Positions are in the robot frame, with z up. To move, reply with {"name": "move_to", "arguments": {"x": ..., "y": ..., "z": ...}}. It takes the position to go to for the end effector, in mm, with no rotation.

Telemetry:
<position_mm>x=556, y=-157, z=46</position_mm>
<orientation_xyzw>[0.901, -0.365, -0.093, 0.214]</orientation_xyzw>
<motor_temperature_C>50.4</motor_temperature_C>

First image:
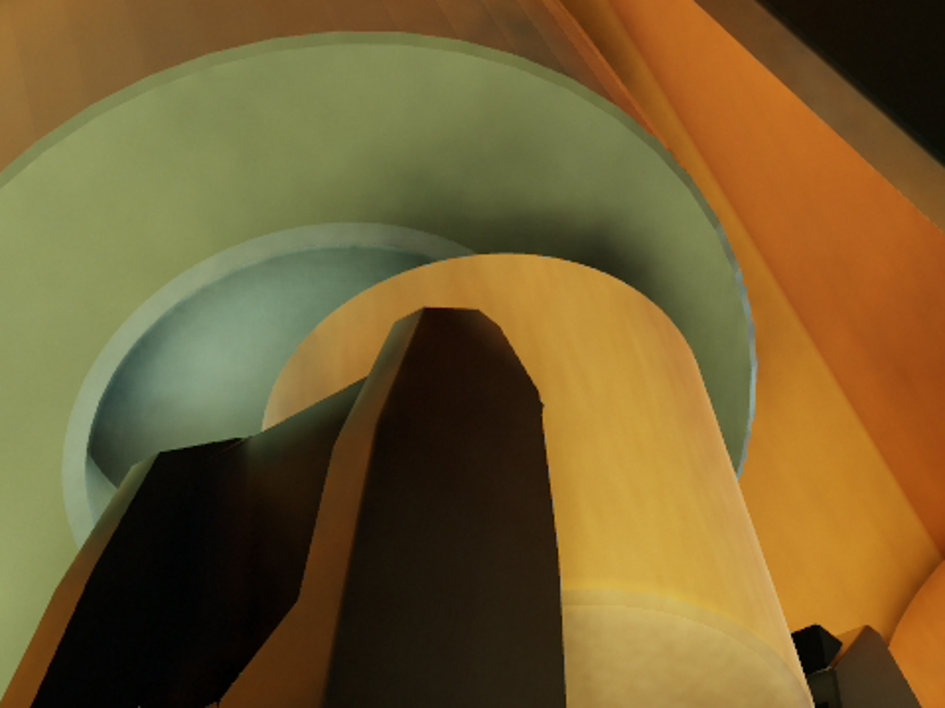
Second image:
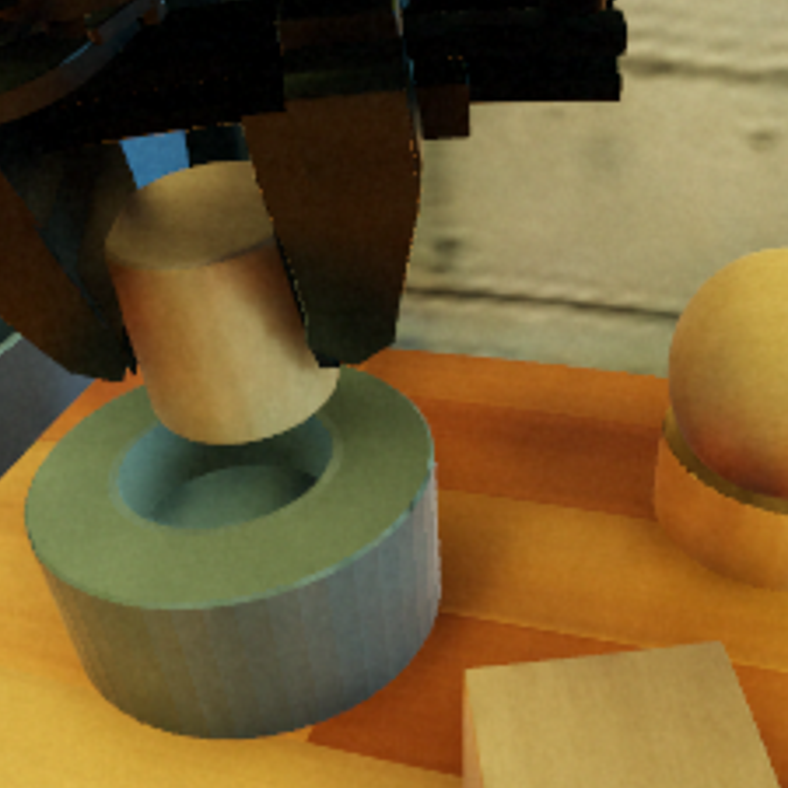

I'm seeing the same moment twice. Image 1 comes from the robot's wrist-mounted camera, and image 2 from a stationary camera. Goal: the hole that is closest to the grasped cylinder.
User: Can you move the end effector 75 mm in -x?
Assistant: {"name": "move_to", "arguments": {"x": 481, "y": -157, "z": 46}}
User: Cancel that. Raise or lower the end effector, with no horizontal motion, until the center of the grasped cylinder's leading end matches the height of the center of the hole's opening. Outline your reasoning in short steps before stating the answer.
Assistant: Now at x=556, y=-157, z=46
Move by x=0, y=0, z=-7
x: 556 + 0 = 556
y: -157 + 0 = -157
z: 46 - 7 = 39
Final answer: {"name": "move_to", "arguments": {"x": 556, "y": -157, "z": 39}}
